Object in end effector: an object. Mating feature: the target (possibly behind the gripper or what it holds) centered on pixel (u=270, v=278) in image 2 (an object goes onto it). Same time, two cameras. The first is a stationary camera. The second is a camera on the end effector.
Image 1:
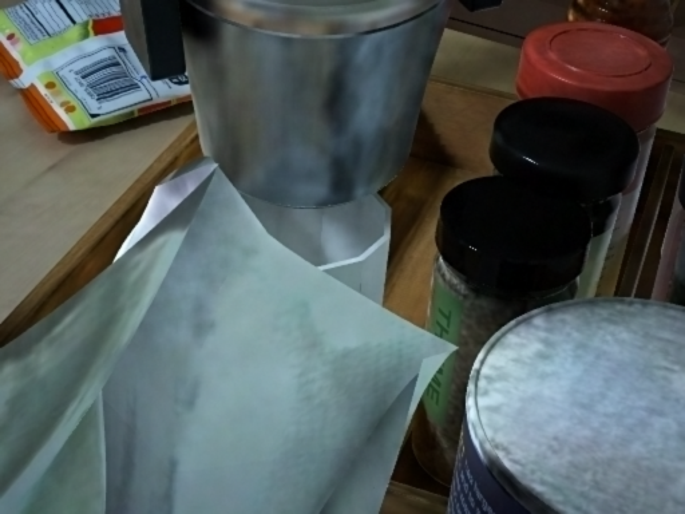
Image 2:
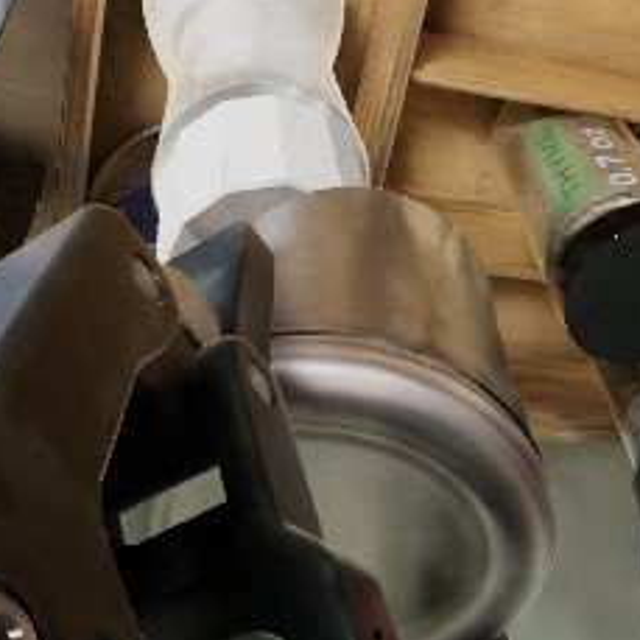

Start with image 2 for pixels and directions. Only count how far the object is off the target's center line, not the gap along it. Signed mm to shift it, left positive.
15 mm
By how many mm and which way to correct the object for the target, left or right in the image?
15 mm left
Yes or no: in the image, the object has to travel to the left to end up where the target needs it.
Yes
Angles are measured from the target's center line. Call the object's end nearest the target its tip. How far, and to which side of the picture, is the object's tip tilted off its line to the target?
11° to the right
